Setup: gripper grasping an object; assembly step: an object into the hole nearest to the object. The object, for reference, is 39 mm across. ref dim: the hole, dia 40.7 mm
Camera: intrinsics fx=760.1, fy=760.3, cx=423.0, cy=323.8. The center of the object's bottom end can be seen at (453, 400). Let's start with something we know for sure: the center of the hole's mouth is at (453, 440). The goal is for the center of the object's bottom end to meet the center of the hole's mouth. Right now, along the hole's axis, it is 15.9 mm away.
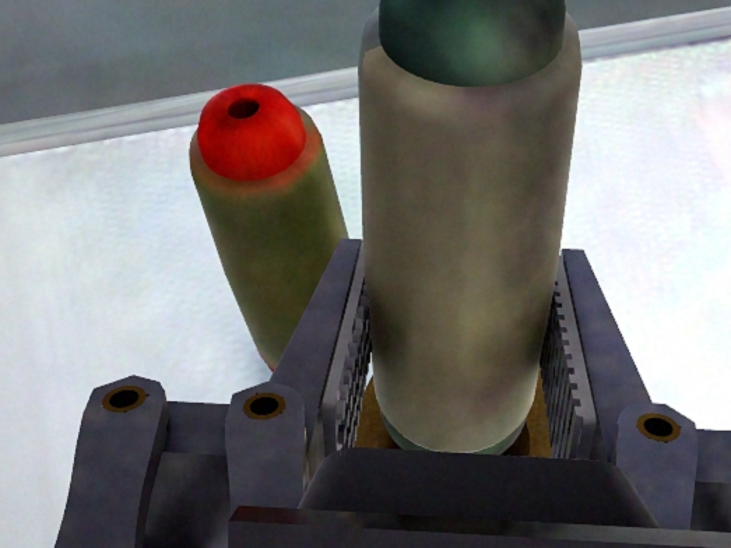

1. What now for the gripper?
Tilt the object's tail end 5.6 degrees toward the viewer, pivoting on its lower end. Shift the object 4.2 mm toward the viewer. Then guide it straight in.
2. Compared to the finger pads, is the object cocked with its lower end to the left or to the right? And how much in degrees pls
0.8 degrees right
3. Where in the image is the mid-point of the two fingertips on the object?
(458, 295)
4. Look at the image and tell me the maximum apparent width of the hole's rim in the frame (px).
152
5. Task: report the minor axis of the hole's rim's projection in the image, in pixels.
141
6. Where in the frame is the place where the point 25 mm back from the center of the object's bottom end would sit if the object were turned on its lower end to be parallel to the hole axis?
(454, 352)
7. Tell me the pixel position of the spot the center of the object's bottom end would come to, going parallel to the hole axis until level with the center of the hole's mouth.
(453, 425)
